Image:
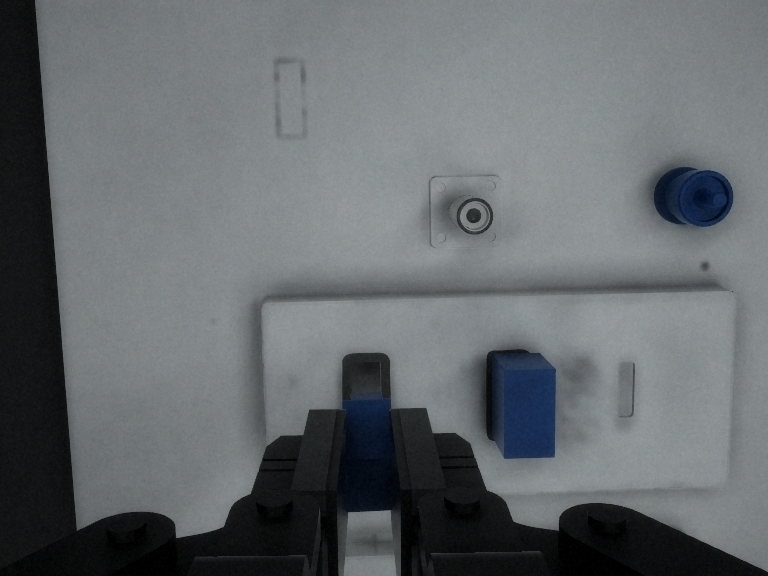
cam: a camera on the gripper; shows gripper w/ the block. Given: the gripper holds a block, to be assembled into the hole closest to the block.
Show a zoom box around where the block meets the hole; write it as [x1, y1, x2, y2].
[270, 300, 470, 500]
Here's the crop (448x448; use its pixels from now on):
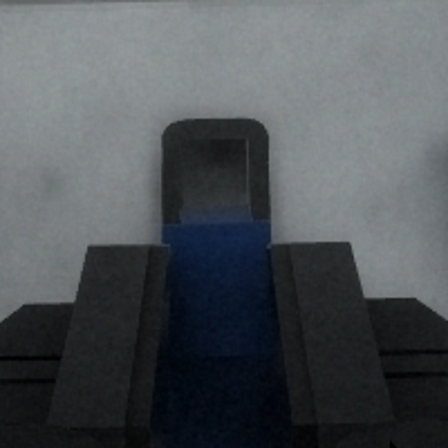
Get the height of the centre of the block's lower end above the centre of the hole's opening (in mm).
32.8
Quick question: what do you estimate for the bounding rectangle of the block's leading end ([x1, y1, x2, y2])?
[180, 203, 259, 393]
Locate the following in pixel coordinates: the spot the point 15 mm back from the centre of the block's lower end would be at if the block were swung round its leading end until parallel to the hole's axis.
[224, 356]
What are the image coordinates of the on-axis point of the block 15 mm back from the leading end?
[221, 359]
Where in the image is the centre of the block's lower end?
[220, 299]
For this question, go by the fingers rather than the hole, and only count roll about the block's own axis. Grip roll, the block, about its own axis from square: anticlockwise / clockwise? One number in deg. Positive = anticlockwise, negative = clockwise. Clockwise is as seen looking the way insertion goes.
2
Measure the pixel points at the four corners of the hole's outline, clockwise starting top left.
[180, 139], [249, 137], [252, 308], [184, 310]
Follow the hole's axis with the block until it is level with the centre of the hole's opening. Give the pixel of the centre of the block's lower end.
[213, 202]
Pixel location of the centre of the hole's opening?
[216, 224]
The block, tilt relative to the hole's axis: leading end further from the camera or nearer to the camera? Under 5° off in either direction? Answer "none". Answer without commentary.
none
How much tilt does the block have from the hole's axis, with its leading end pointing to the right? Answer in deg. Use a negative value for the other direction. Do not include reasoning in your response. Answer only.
1
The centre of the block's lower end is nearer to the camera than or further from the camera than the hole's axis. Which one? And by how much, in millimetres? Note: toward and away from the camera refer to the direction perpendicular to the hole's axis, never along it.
2.5 mm nearer
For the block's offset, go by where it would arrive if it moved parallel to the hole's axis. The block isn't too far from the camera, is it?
No, it isn't.
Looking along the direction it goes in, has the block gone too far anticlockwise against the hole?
Yes
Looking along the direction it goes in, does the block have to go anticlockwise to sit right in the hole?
No
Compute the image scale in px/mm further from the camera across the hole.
8.8
